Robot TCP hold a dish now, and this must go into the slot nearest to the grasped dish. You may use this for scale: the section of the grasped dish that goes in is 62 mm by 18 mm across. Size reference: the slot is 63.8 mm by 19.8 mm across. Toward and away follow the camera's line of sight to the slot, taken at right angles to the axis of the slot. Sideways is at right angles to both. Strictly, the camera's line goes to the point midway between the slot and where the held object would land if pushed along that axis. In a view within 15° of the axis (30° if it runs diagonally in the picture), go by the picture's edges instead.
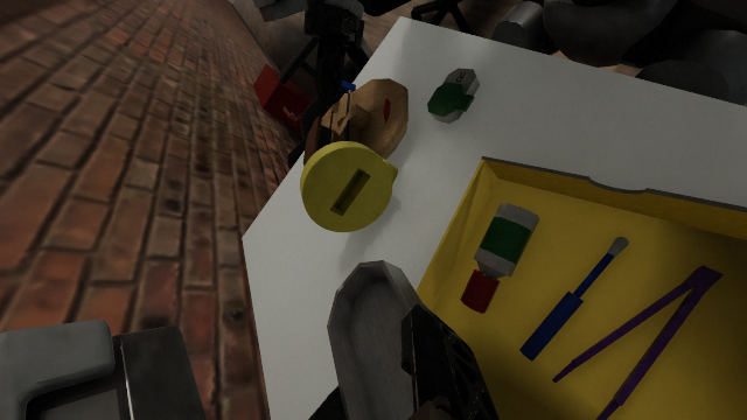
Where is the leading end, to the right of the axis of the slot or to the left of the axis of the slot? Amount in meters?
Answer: 0.032 m left

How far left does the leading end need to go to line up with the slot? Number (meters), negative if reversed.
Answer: -0.032

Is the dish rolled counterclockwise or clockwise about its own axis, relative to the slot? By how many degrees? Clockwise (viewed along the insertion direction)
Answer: 1.9° clockwise
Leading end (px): (356, 280)
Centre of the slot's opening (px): (350, 193)
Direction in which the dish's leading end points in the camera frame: [-0.32, -0.46, 0.83]
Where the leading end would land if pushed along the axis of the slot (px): (322, 197)
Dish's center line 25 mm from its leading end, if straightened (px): (367, 306)
